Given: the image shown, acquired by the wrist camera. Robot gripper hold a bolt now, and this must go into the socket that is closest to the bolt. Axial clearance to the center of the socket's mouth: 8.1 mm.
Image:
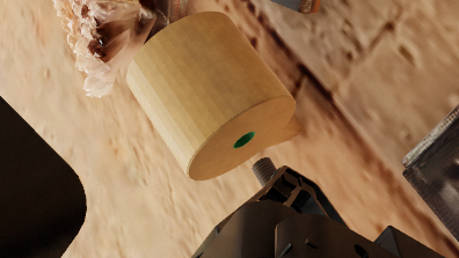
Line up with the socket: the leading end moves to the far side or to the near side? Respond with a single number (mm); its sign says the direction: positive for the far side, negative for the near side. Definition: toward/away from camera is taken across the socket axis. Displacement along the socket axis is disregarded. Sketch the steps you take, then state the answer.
Leading end at [260, 162], socket at [244, 140]
Gap along the axis ≈ 8.1 mm
Pushed straight in, it lands at [246, 142]
Its miss has a component of 3.3 px to the far side
Scale that way ≈ 0.98 px/mm
Offset = 3.3 / 0.98 = 3.4 mm
Answer: -3.4
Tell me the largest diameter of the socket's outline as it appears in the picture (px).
25
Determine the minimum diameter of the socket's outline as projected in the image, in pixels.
8
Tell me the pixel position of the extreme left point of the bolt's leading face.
[250, 167]
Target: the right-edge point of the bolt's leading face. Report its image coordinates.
[269, 156]
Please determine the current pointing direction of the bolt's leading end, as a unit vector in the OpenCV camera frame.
[-0.53, -0.76, 0.38]
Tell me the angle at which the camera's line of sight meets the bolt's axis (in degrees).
74
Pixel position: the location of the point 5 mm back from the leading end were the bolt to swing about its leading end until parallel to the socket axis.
[268, 174]
